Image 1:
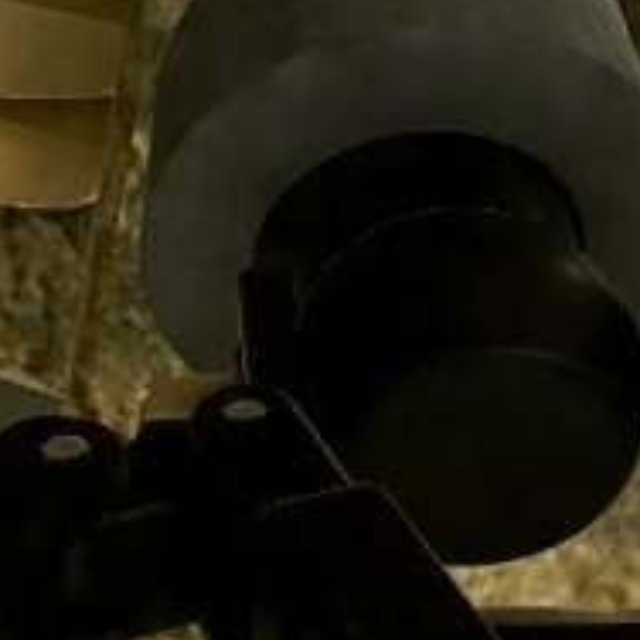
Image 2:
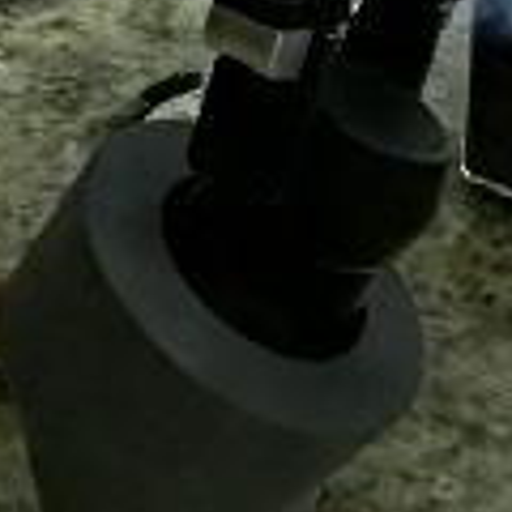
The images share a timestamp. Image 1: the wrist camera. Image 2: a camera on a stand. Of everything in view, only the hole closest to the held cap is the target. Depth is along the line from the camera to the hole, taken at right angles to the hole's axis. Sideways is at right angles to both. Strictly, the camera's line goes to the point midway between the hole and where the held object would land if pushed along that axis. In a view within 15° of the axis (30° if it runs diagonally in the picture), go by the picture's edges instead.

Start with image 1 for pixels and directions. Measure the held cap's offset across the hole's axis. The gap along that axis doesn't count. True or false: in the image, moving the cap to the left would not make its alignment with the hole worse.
True

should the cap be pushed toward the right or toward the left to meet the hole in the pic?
toward the left

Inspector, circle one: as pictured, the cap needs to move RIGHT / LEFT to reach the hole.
Left

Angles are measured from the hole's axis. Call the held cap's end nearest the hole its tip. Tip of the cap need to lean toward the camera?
Yes
